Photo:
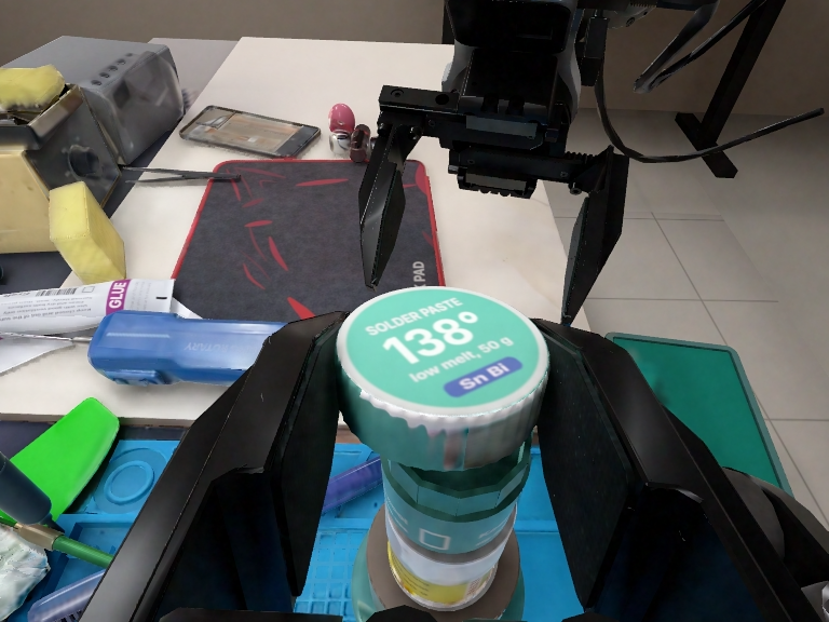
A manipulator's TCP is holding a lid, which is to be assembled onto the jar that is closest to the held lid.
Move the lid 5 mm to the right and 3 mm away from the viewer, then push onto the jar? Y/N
No. Swing the lid's rear end 12 degrees toward the viewer, pivoting on its leading end. Then make that move, and slide it straight on.
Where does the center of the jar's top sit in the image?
x=458, y=425
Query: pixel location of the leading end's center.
x=437, y=390
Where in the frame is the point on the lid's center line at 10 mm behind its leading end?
x=441, y=348
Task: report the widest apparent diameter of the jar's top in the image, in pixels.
150 px
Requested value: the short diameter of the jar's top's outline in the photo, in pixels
129 px
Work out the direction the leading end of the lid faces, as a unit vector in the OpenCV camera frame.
[-0.04, 0.83, 0.56]
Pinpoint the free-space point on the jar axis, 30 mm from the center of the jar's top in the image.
x=473, y=333
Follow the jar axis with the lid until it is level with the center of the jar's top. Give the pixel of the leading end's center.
x=433, y=434
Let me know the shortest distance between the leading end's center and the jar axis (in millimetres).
6 mm
